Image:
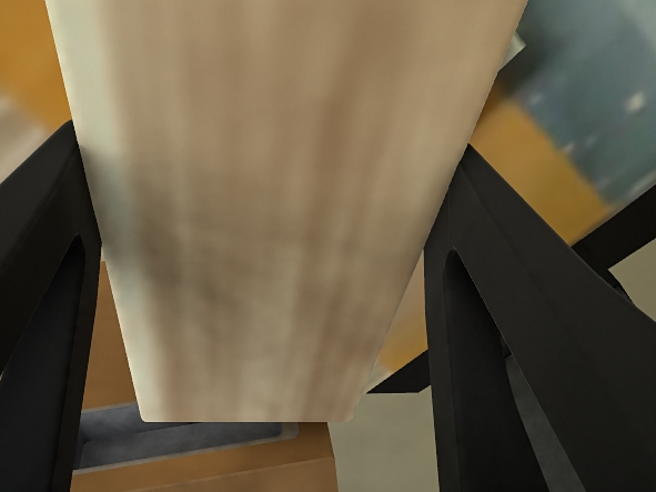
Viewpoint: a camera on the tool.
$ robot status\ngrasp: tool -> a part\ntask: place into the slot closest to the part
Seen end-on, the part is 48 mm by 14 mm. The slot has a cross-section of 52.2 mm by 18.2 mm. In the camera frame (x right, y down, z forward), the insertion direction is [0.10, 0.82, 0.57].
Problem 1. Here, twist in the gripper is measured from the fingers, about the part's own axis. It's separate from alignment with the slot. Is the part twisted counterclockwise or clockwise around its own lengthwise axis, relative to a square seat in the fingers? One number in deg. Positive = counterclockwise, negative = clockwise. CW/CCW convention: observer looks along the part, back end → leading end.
1
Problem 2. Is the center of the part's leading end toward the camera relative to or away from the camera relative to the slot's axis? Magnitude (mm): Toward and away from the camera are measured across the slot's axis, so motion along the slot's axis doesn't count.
Toward, 7.1 mm
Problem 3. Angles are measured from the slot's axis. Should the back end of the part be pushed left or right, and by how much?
Left, 5°
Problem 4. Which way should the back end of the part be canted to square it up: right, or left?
It should be canted left.
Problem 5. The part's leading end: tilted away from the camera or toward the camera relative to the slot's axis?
Away
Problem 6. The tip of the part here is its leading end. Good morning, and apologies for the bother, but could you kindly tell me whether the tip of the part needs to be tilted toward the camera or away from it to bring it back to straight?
Toward
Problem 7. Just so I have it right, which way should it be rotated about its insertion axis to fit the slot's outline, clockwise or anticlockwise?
Anticlockwise
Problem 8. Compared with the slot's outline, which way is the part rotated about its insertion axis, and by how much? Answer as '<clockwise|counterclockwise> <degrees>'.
clockwise 5
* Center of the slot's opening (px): [173, 424]
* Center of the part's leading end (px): [248, 395]
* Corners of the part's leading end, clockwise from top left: [146, 367], [347, 369], [351, 424], [140, 424]
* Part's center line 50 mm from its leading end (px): [259, 275]
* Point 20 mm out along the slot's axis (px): [155, 364]
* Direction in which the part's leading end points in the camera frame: [-0.11, 0.57, 0.81]
